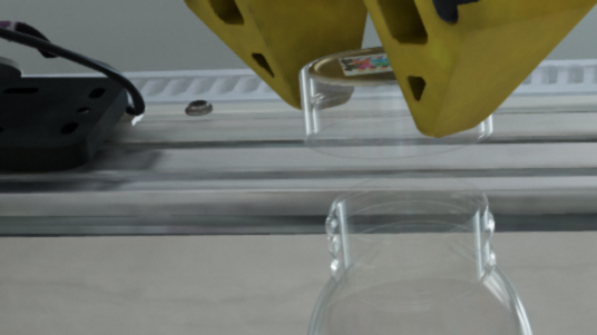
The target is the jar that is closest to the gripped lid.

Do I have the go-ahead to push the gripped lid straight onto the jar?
No. Swing the gripped lid's top 9° nearer to the camera, pivoting on its leading end. Move the gripped lid 0.7 mm to the right and 1.9 mm nearer to the camera. Then guide it straight on.
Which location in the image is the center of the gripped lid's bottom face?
(398, 133)
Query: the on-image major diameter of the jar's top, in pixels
160 px
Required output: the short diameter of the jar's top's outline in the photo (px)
70 px
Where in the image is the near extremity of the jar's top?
(411, 242)
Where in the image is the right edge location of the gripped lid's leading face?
(493, 126)
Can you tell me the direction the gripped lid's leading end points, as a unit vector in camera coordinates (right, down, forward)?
[0.09, 0.95, 0.29]
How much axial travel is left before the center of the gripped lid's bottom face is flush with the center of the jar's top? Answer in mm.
15.5 mm
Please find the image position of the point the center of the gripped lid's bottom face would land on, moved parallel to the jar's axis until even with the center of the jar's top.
(404, 201)
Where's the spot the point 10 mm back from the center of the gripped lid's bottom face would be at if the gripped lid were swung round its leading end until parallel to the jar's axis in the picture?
(395, 88)
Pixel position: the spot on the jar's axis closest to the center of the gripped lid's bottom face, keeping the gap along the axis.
(402, 137)
